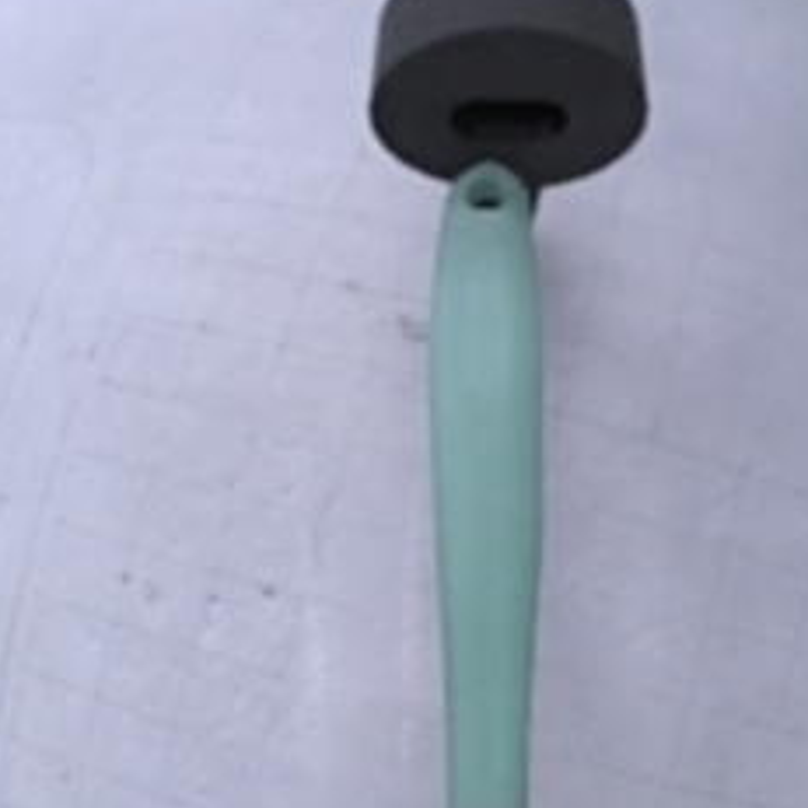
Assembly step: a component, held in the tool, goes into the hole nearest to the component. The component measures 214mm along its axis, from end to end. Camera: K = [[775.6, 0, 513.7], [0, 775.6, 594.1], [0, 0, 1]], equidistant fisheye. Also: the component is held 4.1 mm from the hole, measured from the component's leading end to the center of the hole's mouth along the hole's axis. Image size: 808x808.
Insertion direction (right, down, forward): [-0.01, -1.00, 0.05]
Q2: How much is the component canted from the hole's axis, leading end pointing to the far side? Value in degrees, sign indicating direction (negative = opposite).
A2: 6.6
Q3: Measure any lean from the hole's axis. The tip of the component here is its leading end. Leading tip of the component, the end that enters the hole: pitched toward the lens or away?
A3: Away
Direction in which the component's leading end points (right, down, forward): [-0.02, -0.99, 0.17]
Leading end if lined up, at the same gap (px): [508, 138]
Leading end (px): [488, 171]
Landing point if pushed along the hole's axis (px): [488, 154]
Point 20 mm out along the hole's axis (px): [509, 216]
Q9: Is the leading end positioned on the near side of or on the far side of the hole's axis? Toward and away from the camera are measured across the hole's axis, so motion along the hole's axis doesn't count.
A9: Far side
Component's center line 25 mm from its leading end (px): [488, 285]
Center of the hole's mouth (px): [508, 120]
